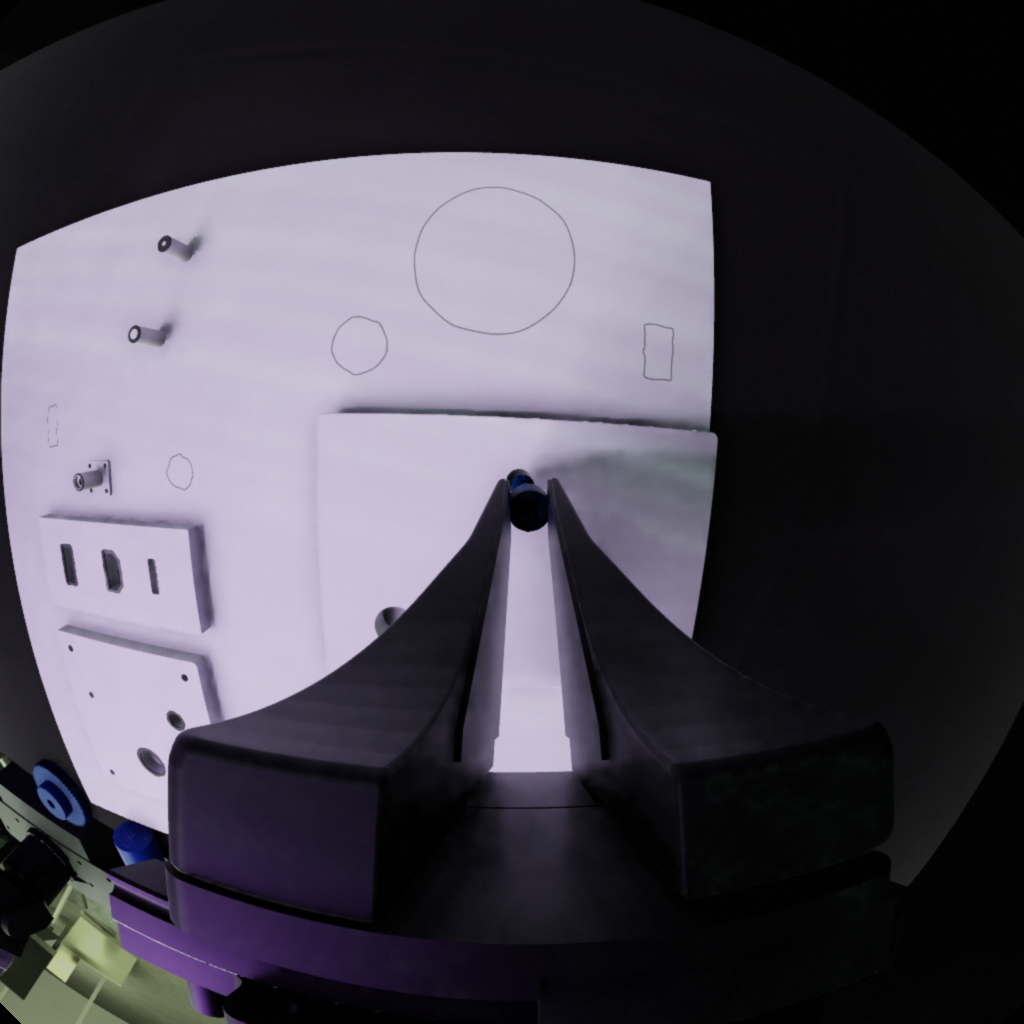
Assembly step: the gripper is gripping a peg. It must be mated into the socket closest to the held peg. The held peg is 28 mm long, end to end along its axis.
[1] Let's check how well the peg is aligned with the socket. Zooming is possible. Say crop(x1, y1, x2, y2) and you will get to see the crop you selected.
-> crop(490, 420, 590, 520)
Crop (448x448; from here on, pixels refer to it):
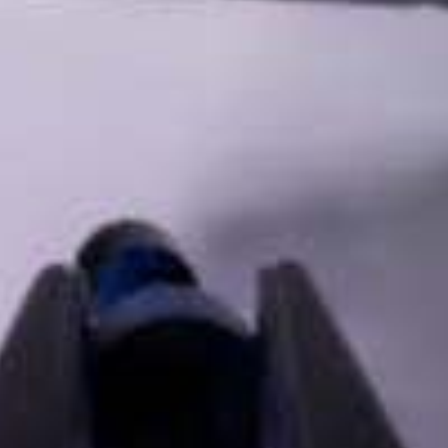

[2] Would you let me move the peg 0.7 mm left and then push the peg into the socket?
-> Not yet. Swing the peg's tail end 8° toward the top of the picture, pivoting on its leading end. Then make that move, and push it straight in.
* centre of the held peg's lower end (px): x=145, y=293
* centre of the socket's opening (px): x=130, y=275
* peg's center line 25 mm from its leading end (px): x=174, y=396
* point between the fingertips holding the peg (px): x=162, y=296
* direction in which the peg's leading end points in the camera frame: [-0.05, -0.31, 0.95]

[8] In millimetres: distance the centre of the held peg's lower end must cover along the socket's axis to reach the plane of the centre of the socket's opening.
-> Hard to tell when looking along the axis: about 5 to 23 mm. A look from the side would help.
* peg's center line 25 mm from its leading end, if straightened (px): x=163, y=345
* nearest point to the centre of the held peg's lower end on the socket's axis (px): x=136, y=292
